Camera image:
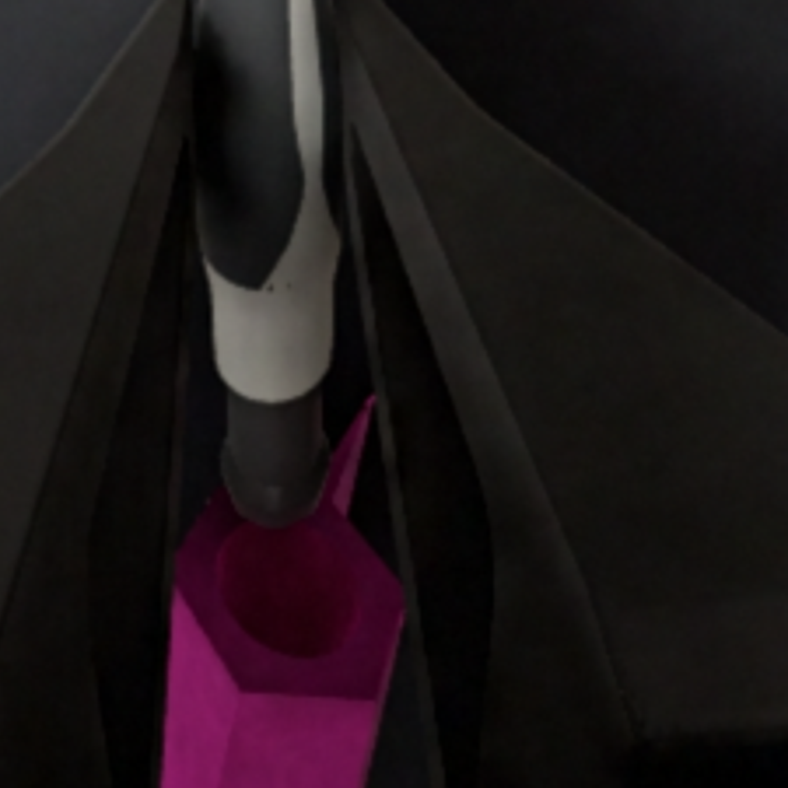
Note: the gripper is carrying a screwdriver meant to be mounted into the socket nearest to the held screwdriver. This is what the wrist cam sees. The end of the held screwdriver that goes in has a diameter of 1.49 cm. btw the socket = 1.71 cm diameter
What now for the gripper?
Swing the screwdriver's rear end 11 degrees right and 15 degrees to the far side, pivoting on its leading end. Shift the screwdriver 4.2 mm right and 6.4 mm to the near side. Then slide it straight in.
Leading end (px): (276, 477)
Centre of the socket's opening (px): (289, 582)
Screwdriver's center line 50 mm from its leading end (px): (268, 110)
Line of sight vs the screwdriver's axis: 39 degrees
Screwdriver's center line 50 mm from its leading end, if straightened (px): (369, 74)
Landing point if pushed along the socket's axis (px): (265, 523)
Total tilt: 19 degrees
